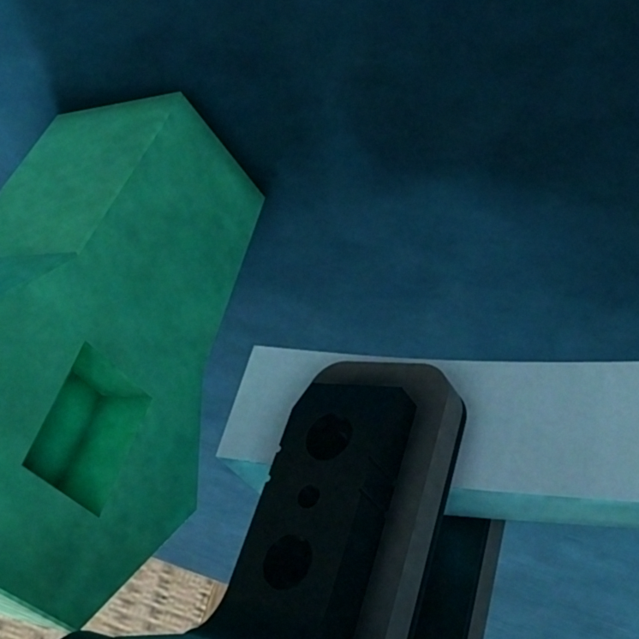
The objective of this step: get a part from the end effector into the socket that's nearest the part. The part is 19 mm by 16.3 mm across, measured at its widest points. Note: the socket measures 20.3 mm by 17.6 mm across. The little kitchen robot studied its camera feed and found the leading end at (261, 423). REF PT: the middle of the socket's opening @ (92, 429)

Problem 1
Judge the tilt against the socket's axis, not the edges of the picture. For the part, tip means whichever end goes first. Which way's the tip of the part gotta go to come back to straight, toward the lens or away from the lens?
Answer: Away

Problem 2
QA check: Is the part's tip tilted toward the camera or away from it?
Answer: The tip is tilted 2° toward the camera.

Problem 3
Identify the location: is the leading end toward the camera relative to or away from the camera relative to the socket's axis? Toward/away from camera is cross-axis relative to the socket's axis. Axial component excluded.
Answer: away

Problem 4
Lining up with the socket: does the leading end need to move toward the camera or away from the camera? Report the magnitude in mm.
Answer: toward, 20.5 mm

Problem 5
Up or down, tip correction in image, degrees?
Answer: Up 2°

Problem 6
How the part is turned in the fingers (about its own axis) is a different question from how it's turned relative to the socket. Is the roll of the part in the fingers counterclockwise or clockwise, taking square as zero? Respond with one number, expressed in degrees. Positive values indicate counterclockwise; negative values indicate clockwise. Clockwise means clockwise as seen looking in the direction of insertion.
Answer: 0
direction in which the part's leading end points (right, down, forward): [-0.85, 0.10, 0.52]
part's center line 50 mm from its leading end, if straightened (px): (569, 446)
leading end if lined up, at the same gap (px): (173, 436)
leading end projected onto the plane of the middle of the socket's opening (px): (184, 418)
